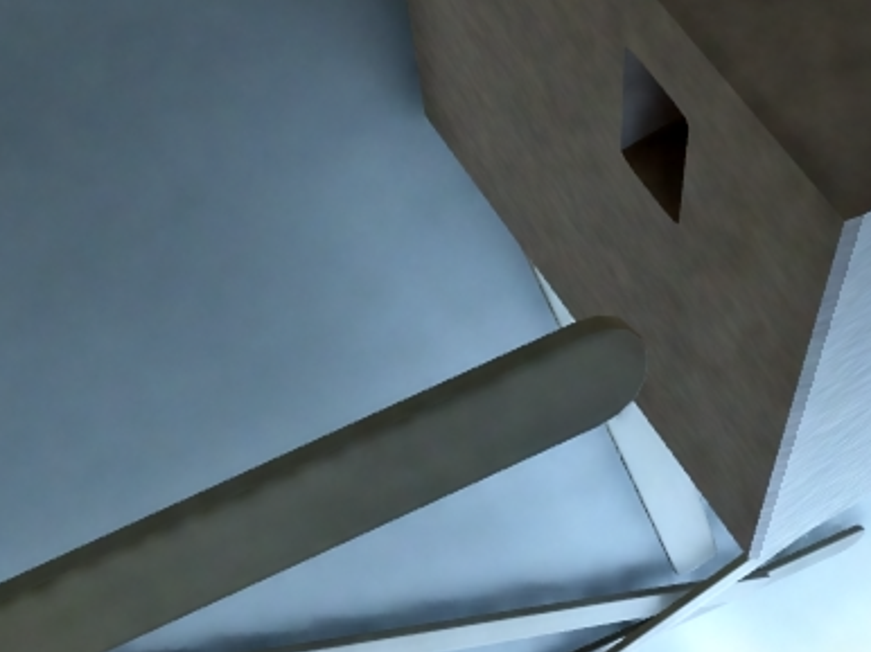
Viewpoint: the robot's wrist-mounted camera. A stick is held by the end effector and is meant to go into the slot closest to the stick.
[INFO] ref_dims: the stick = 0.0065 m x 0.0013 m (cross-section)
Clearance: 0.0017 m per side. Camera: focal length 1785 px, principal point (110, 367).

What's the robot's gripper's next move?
Tilt the stick's rear end 5° toward the bottom of the picture and 5° further from the camera, pivoting on its leading end. Roll it 22° clockwise, as seen from its rear end. Move the stick 8.2 mm toward the top of the picture and 8.2 mm nearer to the camera. Then slide it straight in.
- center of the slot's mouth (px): (652, 139)
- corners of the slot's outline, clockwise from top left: (624, 41), (689, 120), (678, 228), (620, 155)
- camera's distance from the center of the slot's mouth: 8.3 cm
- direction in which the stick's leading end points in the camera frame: [0.91, -0.41, 0.06]
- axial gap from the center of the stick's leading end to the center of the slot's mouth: 3.2 mm
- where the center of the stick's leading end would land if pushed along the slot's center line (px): (700, 316)
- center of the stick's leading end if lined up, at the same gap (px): (589, 175)
